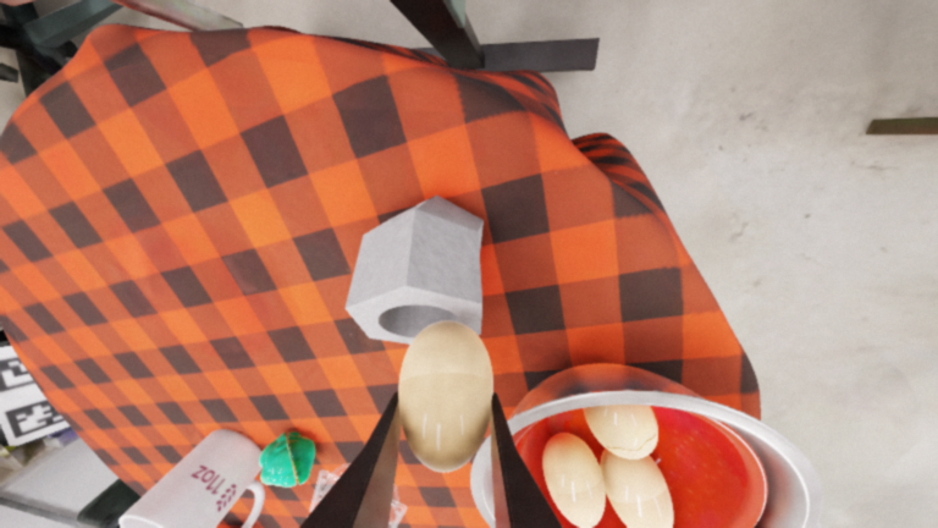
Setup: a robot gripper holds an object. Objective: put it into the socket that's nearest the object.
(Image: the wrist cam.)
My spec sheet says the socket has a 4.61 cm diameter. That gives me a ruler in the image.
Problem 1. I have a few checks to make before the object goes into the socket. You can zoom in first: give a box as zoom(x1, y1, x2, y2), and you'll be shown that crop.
zoom(260, 198, 590, 528)
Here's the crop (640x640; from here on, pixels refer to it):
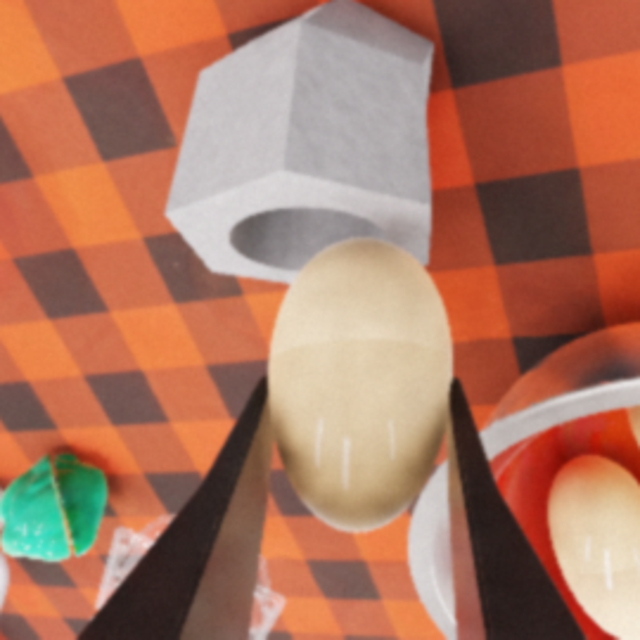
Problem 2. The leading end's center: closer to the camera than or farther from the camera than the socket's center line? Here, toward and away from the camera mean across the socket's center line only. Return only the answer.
closer
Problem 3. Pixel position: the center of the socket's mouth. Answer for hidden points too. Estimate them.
[310, 243]
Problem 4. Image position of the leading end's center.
[364, 243]
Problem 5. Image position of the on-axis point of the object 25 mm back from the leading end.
[362, 335]
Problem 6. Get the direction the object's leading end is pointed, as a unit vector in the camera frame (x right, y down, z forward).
[-0.03, -0.82, 0.57]
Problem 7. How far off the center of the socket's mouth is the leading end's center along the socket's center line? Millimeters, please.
4 mm
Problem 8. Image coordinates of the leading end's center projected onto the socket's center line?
[309, 255]
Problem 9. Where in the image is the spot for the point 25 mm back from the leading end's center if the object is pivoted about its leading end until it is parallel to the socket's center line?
[362, 335]
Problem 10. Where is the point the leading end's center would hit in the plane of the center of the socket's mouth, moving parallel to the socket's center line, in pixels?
[364, 230]
